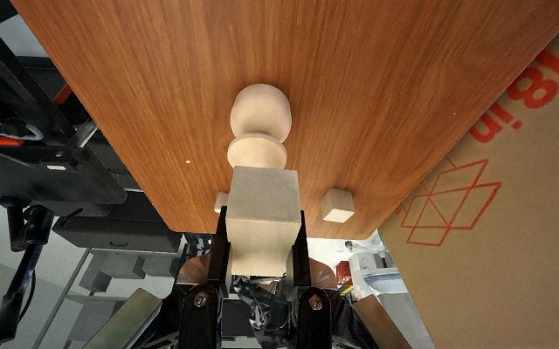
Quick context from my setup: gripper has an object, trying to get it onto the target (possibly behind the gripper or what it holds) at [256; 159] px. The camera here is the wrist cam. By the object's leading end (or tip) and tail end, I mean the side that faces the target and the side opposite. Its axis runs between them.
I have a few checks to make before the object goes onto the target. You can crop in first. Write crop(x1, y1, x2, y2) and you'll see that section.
crop(140, 50, 380, 290)
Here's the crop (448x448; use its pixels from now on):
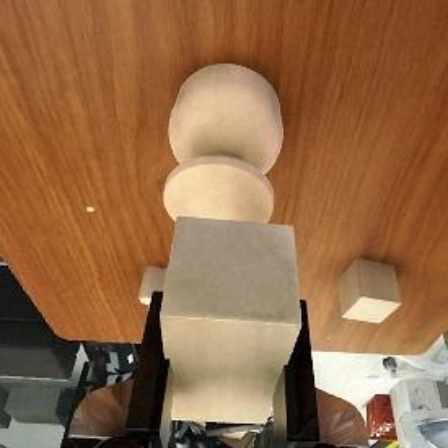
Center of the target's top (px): (218, 205)
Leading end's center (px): (228, 289)
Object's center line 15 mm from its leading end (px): (225, 334)
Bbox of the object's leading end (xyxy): [176, 215, 293, 340]
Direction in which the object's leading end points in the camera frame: [0.00, -0.74, 0.67]
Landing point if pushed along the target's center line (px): (235, 195)
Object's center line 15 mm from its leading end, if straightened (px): (225, 335)
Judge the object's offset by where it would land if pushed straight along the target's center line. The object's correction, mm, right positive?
-5.8 mm
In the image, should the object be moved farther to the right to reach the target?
No
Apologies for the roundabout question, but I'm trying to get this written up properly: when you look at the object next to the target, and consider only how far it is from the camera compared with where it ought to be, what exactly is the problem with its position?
It's too close to the camera
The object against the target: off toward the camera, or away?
toward the camera
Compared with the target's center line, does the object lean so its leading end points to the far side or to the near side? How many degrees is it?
3.7 degrees to the far side
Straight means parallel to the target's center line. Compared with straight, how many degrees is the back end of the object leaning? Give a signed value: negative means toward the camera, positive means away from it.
-3.7°
